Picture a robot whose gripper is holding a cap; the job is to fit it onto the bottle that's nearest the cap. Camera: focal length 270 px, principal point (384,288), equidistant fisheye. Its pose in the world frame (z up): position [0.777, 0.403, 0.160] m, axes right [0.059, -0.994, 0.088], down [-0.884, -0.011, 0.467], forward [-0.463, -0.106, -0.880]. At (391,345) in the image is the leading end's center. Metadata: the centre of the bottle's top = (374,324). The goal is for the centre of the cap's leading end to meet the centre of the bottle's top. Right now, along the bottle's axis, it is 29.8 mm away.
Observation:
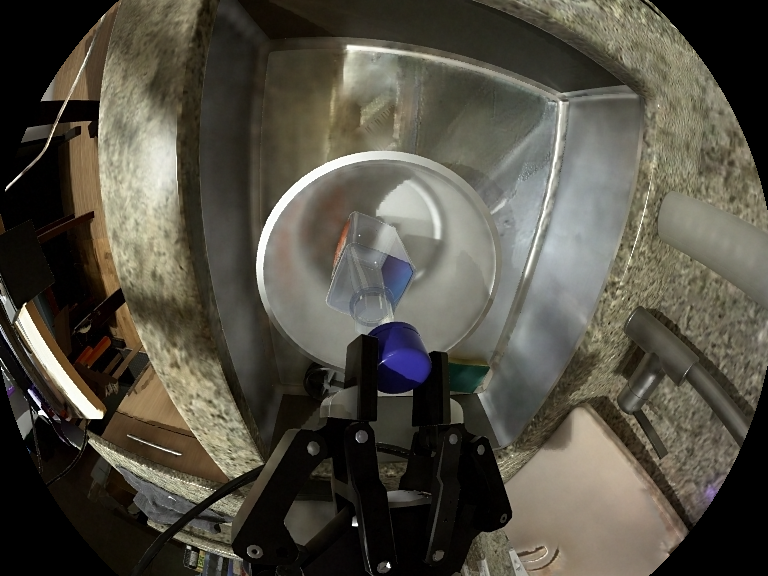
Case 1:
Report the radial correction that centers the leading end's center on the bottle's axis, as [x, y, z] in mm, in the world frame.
[-7.7, 7.2, 0.0]

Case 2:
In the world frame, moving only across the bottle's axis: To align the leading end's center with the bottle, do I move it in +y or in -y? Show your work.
Move right ≈ -8.3 mm, along [0.16, -0.99, 0.00]
Move away from the camera ≈ 6.5 mm, along [-0.99, -0.16, 0.00]
y: -8.3 × -0.99 + 6.5 × -0.16 = 7.2 mm
Answer: +y

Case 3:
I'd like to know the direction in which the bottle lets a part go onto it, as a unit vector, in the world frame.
[0.00, 0.00, -1.00]

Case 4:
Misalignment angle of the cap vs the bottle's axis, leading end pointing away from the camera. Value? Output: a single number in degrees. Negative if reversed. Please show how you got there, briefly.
Leading end at (391,345)
20 mm back along its center line: (400,373)
If it were straight, that would be at (396,372)
The difference has a component of 1.4 px away from the camera
At about 1.45 px/mm, that's 1.4 / 1.45 = 1.0 mm
Its back end leans asin(1.0 / 20) = 3° that way, so its leading end points towards the camera
Answer: -3

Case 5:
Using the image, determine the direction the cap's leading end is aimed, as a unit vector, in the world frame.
[0.03, 0.11, -0.99]

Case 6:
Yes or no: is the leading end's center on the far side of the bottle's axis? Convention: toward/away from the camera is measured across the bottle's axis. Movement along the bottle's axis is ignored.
No

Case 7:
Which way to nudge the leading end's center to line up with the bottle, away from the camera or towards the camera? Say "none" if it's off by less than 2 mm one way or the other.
Away

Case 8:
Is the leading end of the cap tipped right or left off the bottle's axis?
Left

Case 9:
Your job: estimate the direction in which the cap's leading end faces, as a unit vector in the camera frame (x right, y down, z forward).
[-0.20, -0.49, 0.85]

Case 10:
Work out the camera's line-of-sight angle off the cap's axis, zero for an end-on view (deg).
44°

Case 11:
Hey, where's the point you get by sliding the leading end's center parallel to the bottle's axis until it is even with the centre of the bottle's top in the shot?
(386,314)
